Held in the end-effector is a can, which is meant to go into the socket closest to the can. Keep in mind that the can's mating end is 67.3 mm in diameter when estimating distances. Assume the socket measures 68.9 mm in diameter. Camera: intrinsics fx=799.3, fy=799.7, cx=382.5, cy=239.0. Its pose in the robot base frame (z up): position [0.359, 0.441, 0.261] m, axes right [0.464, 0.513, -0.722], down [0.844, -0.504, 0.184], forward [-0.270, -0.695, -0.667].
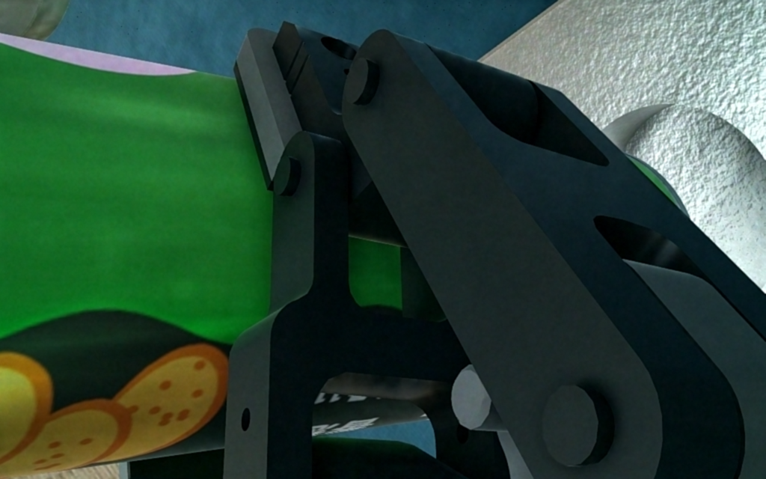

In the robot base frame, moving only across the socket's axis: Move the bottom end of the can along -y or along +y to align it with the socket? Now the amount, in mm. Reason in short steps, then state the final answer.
Move toward the bottom of the picture ≈ -6.7 mm, along [0.97, -0.22, 0.00]
Move to the far side ≈ -3.3 mm, along [-0.22, -0.97, 0.00]
y: -6.7 × -0.22 + -3.3 × -0.97 = 4.7 mm
=> +y, 4.7 mm
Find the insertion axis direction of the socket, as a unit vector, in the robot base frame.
[0.00, 0.00, -1.00]
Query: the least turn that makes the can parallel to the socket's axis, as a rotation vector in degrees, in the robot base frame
[4, 13, 0]
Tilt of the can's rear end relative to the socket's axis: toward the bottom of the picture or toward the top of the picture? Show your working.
Leading end at (584, 271)
50 mm back along its center line: (453, 267)
If it were straight, that would be at (464, 317)
The difference has a component of 49.9 px toward the top of the picture
At about 4.35 px/mm, that's 49.9 / 4.35 = 11.5 mm
Its rear end leans asin(11.5 / 50) = 13° that way, so its leading end points toward the bottom of the picture
=> Up
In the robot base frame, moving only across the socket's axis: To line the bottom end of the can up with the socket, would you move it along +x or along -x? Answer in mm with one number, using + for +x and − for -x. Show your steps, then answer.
Move toward the bottom of the picture ≈ -6.7 mm, along [0.97, -0.22, 0.00]
Move to the far side ≈ -3.3 mm, along [-0.22, -0.97, 0.00]
x: -6.7 × 0.97 + -3.3 × -0.22 = -5.8 mm
=> -5.8
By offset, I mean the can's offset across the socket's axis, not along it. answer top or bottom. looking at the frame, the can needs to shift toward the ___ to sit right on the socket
top
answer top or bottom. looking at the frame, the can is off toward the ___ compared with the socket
bottom
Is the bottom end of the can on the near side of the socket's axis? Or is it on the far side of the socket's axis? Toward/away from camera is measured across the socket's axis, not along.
Far side
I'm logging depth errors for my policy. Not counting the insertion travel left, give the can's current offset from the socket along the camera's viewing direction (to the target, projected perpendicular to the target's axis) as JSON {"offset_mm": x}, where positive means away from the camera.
{"offset_mm": 3.3}
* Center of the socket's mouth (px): (665, 217)
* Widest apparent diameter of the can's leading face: 250 px
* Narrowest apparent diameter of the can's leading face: 208 px
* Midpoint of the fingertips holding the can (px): (224, 218)
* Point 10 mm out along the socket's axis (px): (649, 222)
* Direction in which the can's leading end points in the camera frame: [0.77, 0.04, 0.64]
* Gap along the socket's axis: 44.6 mm
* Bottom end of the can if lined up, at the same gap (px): (585, 244)
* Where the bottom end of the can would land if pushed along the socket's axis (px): (664, 241)
